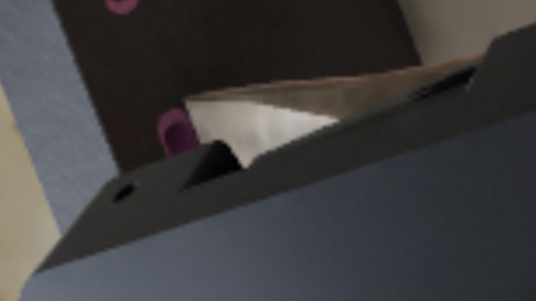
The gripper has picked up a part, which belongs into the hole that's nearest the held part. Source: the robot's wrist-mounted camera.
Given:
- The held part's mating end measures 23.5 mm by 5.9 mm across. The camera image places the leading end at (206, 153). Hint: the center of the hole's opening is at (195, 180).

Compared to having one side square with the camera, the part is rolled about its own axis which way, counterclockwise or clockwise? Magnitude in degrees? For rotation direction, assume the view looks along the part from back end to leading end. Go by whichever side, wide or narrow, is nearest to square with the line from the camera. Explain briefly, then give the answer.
Across its leading end, its midline runs from (184, 99) to (228, 206)
Square to the camera, that would run from (198, 95) to (215, 212)
So it's rolled about 17° counterclockwise
Final answer: Counterclockwise, 17°
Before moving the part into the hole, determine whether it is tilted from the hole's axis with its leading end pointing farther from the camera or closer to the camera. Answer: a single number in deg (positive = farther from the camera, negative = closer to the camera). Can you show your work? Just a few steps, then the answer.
If it were straight, the part would be seen about 42° from end-on
It's seen about 35° from end-on
Its back end leans 42 - 35 = 7° closer to the camera, so its leading end points farther from the camera
Final answer: 7
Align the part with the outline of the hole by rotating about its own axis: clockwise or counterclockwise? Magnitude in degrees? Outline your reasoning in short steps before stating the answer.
Across its leading end, its midline runs from (184, 99) to (228, 206)
Matched to the hole, that would run from (183, 99) to (229, 206)
So it's rolled about 1° clockwise
Final answer: Counterclockwise, 1°
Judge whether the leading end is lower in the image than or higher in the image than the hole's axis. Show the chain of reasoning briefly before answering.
Leading end at (206, 153), hole at (195, 180)
Gap along the axis ≈ 4.9 mm
Pushed straight in, it lands at (190, 155)
Its miss has a component of 26.0 px up in the image
Scale that way ≈ 5.12 px/mm
Offset = 26.0 / 5.12 = 5.1 mm
Final answer: Higher
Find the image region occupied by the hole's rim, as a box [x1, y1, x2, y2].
[165, 121, 224, 241]
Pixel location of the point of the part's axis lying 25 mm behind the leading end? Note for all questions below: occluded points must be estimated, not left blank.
(283, 141)
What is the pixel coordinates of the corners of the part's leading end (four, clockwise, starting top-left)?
(181, 100), (187, 97), (231, 205), (225, 208)
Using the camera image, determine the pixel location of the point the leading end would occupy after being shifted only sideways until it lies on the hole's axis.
(211, 178)
